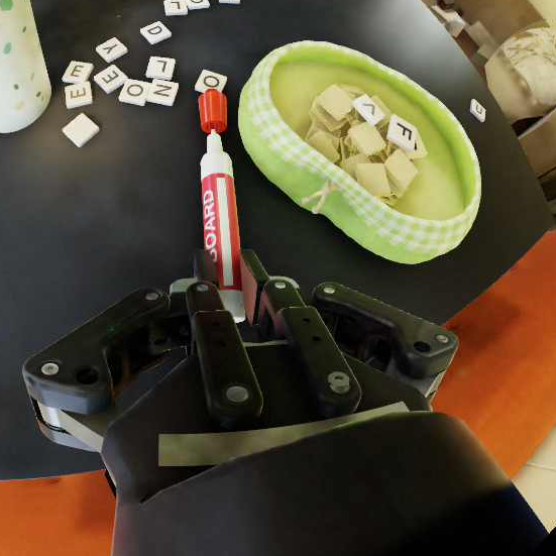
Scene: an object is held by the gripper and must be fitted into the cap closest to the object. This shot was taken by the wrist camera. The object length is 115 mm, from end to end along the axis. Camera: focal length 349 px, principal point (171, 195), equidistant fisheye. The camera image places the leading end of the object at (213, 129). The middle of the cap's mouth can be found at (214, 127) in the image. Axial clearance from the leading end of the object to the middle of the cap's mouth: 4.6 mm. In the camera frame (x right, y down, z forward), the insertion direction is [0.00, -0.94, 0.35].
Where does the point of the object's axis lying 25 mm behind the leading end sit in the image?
(216, 162)
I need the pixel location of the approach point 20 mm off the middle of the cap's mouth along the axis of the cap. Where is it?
(215, 155)
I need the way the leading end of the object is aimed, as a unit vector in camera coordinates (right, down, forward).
[0.00, -0.86, 0.51]
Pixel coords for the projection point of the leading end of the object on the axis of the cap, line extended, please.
(214, 133)
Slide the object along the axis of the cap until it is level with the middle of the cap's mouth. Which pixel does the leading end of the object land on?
(212, 123)
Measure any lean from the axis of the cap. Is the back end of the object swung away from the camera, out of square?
No
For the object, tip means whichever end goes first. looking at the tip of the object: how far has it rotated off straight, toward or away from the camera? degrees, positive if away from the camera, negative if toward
+10°
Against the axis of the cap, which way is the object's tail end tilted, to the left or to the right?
Right
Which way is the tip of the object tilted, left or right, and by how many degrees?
Left, 2 degrees
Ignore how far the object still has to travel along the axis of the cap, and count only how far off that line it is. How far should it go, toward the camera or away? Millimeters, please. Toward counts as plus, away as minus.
-4 mm
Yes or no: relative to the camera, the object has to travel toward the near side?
No
